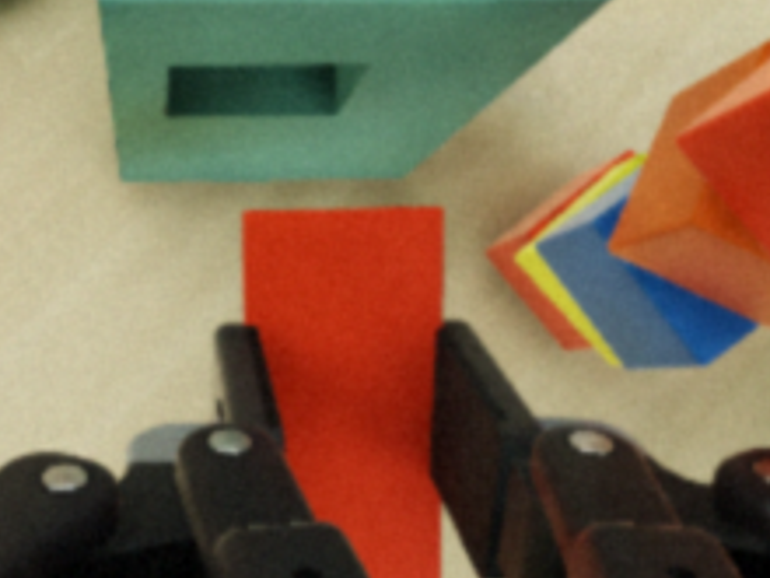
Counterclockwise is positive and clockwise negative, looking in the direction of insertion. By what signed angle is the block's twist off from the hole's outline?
+5°

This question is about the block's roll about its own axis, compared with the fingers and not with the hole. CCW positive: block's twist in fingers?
+5°

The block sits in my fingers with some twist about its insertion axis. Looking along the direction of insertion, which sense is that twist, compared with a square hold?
Counterclockwise

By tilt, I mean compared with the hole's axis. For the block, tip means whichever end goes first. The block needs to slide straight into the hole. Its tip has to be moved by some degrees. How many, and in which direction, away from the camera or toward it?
11 degrees, toward the camera.

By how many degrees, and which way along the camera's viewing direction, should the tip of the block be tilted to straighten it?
11° toward the camera

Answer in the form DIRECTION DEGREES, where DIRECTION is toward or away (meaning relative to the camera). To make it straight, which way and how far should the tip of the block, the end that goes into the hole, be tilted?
toward 11

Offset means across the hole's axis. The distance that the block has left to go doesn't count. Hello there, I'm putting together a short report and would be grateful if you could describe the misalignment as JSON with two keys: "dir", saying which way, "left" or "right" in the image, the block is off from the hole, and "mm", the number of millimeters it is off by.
{"dir": "right", "mm": 11.1}

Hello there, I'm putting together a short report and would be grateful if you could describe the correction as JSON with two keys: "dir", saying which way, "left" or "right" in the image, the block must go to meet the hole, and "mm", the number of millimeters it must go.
{"dir": "left", "mm": 11.1}
